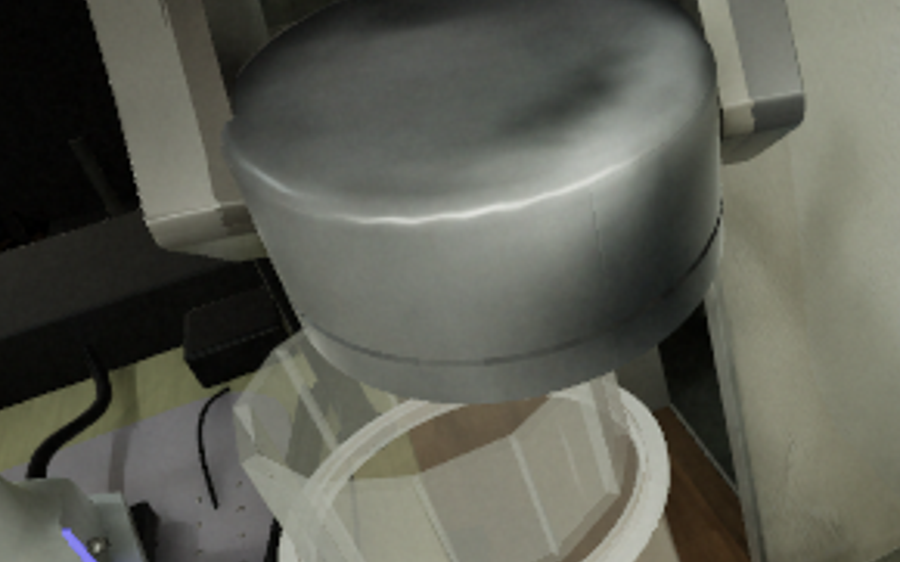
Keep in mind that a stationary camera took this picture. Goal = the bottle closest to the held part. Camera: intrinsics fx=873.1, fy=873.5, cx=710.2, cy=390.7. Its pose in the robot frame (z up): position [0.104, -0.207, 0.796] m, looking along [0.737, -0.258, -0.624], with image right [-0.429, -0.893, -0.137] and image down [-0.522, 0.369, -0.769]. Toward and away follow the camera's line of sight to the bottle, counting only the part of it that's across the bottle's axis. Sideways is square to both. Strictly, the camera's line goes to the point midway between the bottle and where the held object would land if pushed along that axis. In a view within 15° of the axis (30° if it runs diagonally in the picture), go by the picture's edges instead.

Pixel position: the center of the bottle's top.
(419, 361)
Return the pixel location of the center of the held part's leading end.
(516, 249)
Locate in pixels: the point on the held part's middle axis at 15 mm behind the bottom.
(482, 98)
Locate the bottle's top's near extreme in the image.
(448, 473)
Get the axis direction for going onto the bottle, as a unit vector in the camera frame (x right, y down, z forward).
[0.14, 0.77, 0.62]
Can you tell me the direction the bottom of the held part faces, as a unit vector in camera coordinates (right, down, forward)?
[0.01, 0.67, 0.74]
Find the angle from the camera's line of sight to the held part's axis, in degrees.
53 degrees
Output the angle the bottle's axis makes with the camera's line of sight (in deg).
58 degrees
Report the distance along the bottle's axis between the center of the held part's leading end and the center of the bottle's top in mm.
5.8 mm
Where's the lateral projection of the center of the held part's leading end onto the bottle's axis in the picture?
(395, 307)
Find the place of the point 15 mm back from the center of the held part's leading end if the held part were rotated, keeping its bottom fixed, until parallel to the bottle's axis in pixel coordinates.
(464, 87)
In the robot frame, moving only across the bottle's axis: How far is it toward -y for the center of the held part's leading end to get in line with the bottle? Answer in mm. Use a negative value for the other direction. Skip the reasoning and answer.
-11.6
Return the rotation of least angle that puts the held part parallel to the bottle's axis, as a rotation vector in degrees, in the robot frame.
[-3, 11, 0]
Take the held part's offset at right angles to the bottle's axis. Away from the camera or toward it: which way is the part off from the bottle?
away
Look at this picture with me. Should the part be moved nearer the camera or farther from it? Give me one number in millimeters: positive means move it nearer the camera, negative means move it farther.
+3.5 mm
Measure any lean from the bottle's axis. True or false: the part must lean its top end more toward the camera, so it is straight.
False
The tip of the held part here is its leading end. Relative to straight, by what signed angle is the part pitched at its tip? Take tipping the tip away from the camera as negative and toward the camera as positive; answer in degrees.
-11°
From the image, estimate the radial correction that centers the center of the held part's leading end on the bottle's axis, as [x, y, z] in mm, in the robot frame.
[-2.9, 11.6, 0.0]
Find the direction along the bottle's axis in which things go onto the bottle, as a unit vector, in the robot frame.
[0.00, 0.00, -1.00]
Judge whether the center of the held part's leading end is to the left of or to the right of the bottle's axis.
right
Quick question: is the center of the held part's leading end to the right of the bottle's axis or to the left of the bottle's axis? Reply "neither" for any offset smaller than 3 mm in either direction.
right
